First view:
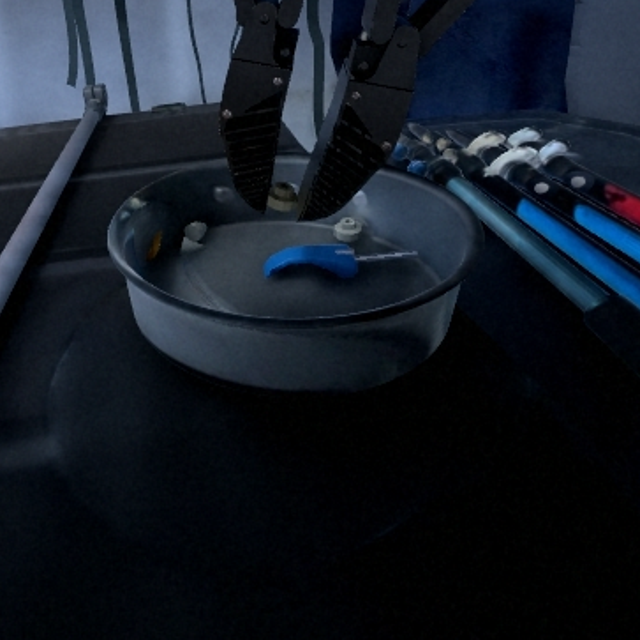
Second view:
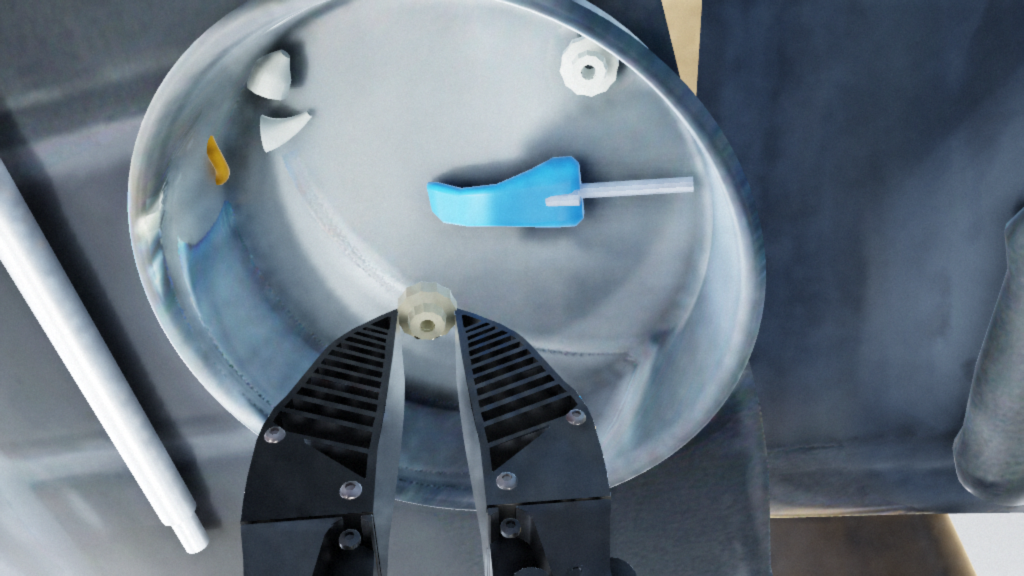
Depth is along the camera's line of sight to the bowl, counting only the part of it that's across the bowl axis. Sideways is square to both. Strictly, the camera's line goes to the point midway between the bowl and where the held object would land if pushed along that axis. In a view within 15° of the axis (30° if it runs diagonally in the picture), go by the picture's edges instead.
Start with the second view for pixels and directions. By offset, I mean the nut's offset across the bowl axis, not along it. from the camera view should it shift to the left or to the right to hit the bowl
to the right
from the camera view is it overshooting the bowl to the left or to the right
to the left
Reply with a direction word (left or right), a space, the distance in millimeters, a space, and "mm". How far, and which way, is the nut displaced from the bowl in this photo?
left 1.3 mm
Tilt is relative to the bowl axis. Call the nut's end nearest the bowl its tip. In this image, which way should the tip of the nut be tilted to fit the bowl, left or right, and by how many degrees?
Right, 13 degrees
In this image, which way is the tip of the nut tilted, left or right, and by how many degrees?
Left, 13 degrees
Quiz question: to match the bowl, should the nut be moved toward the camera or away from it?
Away from it
